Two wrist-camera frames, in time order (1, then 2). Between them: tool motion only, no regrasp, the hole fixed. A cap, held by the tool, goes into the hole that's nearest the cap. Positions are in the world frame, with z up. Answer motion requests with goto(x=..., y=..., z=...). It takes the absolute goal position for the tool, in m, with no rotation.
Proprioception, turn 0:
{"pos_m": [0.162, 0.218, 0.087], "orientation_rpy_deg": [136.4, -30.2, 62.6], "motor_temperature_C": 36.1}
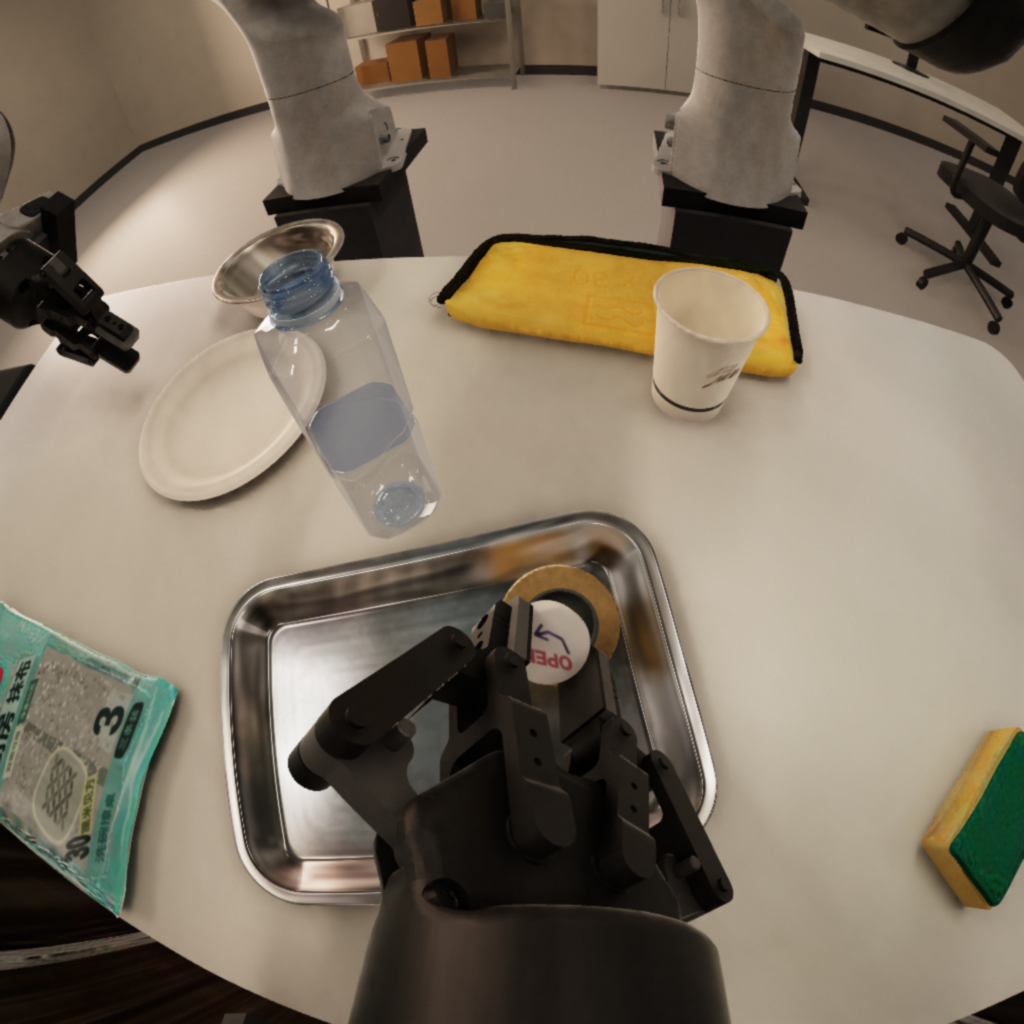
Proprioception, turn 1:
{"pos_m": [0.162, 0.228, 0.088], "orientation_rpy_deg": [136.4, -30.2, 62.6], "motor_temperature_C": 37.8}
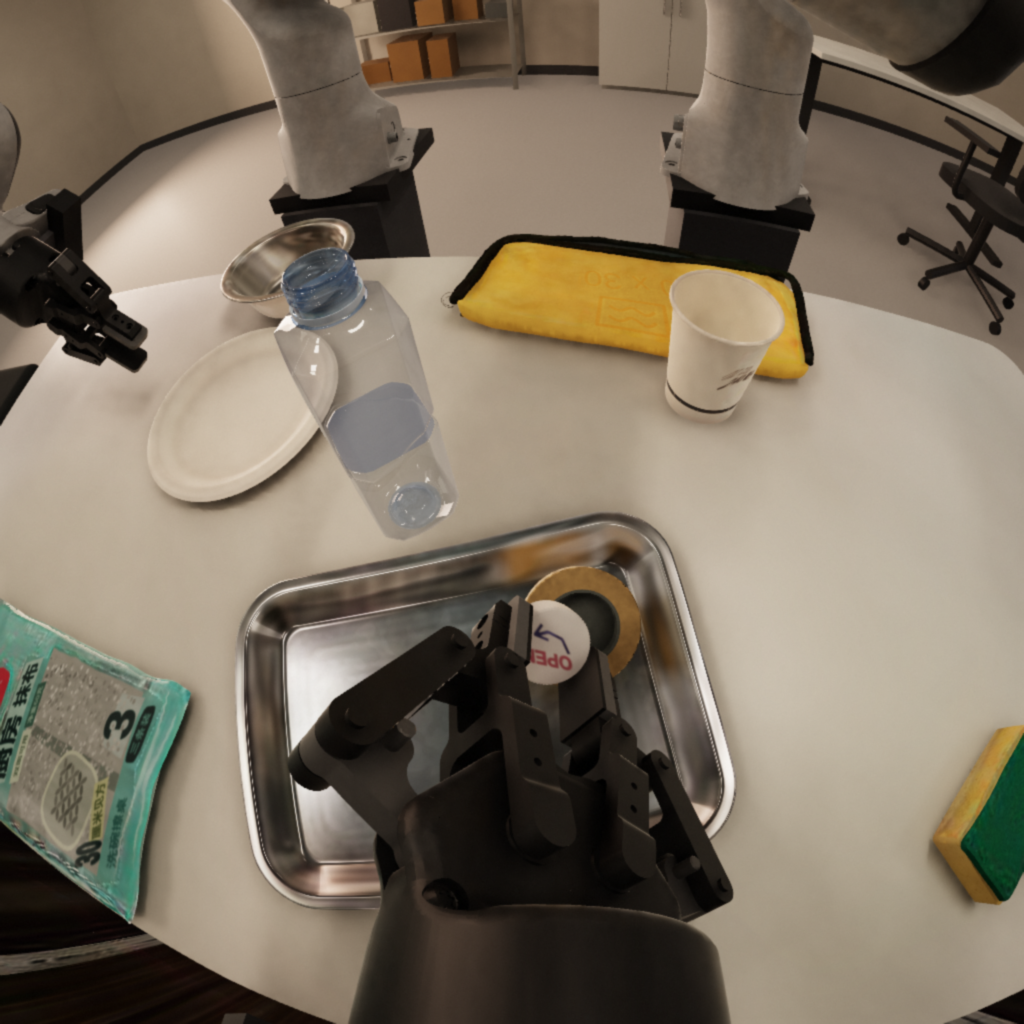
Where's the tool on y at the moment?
0.228
